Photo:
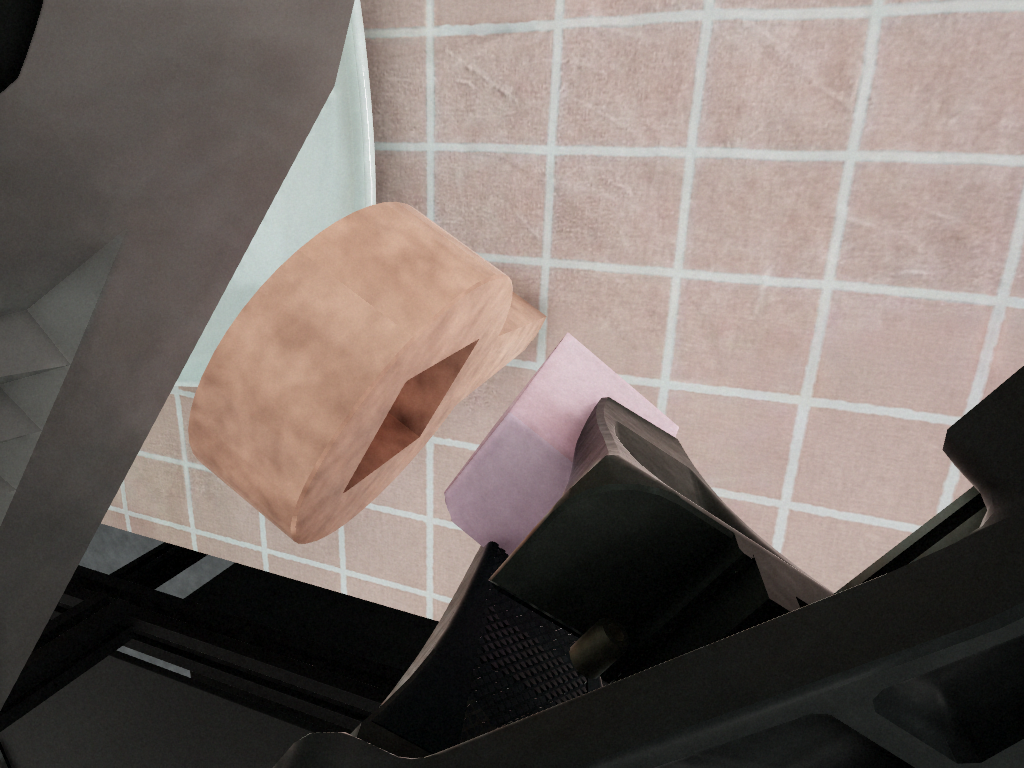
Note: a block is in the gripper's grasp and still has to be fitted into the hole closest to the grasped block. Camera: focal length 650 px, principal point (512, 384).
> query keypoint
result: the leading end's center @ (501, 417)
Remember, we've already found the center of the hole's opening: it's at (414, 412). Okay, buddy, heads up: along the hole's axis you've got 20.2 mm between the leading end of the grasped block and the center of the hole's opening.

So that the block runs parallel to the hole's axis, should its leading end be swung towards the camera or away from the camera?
away
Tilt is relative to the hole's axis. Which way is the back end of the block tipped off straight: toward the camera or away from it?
The back end is tipped away from the camera.
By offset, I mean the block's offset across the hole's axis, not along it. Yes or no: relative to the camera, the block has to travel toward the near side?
No
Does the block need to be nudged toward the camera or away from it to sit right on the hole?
Away from it
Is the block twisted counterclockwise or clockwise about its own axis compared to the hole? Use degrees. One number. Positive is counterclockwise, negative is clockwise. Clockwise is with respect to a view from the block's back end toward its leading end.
10
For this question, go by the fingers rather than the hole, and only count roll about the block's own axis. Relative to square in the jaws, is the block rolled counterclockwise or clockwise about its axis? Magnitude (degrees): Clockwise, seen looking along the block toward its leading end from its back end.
counterclockwise, 11 degrees
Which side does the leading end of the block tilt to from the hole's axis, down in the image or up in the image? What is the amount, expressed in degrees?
0 degrees
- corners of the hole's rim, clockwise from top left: (408, 376), (479, 338), (418, 439), (341, 494)
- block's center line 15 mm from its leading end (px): (554, 458)
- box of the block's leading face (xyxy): [432, 332, 567, 507]
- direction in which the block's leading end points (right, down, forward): [-0.79, -0.61, 0.01]
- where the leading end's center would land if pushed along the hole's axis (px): (431, 363)
